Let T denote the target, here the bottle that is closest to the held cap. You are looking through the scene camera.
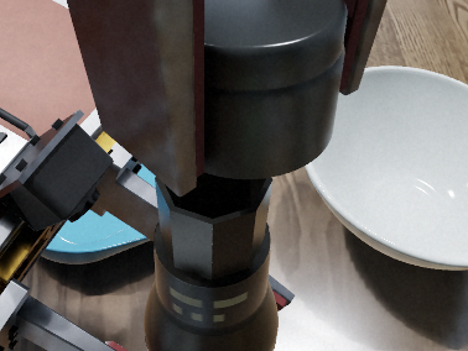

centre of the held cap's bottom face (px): (247, 119)
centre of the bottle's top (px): (214, 178)
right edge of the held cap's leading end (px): (333, 122)
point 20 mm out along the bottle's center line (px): (215, 115)
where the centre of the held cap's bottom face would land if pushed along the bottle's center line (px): (240, 199)
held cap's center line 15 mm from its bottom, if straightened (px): (253, 58)
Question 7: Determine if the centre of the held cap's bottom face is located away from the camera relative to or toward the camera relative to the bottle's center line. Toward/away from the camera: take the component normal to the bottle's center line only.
toward
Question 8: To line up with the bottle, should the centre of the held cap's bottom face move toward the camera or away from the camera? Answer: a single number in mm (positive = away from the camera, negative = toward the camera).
6
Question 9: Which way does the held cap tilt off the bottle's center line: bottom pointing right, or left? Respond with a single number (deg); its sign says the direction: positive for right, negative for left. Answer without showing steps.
4
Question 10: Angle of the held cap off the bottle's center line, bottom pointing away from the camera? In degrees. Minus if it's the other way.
-3
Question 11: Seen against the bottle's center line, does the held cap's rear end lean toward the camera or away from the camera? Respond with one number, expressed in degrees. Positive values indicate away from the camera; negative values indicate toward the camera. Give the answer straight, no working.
3
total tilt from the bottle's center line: 5 degrees
